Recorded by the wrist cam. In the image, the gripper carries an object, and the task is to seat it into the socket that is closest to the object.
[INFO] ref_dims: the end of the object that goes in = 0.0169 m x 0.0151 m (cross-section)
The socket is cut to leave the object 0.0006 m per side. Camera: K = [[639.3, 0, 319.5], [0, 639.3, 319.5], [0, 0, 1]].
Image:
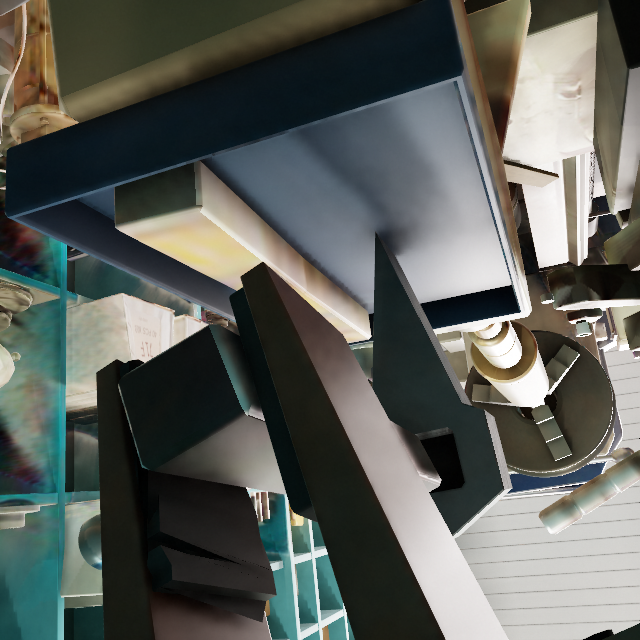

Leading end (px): (403, 474)
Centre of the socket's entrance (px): (426, 462)
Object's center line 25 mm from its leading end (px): (370, 461)
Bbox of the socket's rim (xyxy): [388, 426, 465, 498]
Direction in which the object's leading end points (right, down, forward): [0.42, 0.32, 0.85]
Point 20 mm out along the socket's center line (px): (409, 461)
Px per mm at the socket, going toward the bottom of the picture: 3.8
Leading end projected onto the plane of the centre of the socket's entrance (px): (410, 474)
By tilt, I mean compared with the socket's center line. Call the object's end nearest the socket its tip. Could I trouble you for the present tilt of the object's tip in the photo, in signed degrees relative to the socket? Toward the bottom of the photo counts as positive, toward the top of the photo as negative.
+6°
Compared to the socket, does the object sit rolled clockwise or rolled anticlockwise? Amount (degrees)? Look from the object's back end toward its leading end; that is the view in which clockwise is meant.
18 degrees anticlockwise
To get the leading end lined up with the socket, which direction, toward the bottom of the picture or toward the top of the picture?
Up
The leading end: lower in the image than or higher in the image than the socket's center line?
Lower
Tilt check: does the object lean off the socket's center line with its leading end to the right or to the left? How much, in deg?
4 degrees right
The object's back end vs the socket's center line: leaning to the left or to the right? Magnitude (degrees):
4 degrees left
